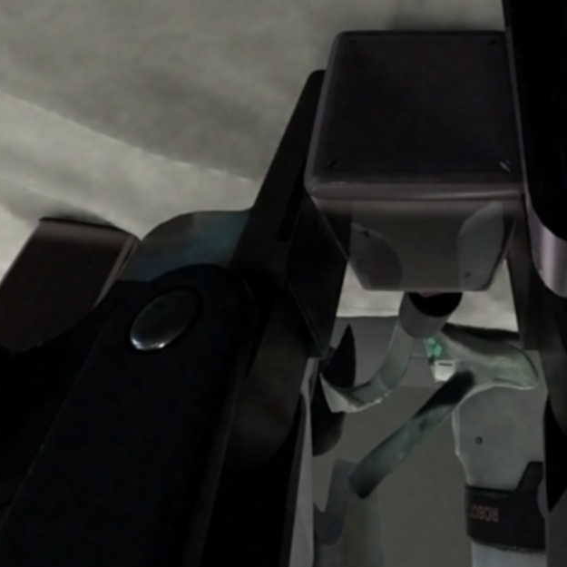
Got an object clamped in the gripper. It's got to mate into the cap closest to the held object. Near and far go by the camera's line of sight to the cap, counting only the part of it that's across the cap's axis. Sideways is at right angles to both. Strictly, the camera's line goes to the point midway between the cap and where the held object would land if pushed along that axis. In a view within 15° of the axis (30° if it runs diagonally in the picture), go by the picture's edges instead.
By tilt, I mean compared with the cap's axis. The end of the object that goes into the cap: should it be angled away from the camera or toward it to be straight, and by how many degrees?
Toward the camera, 5°

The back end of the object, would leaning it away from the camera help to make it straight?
Yes

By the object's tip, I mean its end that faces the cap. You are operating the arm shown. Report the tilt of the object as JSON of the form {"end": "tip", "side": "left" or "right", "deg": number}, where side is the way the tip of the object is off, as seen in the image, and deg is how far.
{"end": "tip", "side": "right", "deg": 7}

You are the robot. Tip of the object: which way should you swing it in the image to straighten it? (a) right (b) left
b
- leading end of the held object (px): (428, 272)
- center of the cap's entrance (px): (435, 286)
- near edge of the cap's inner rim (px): (424, 309)
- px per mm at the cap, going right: 3.4
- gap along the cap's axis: 13.0 mm
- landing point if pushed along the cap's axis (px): (422, 286)
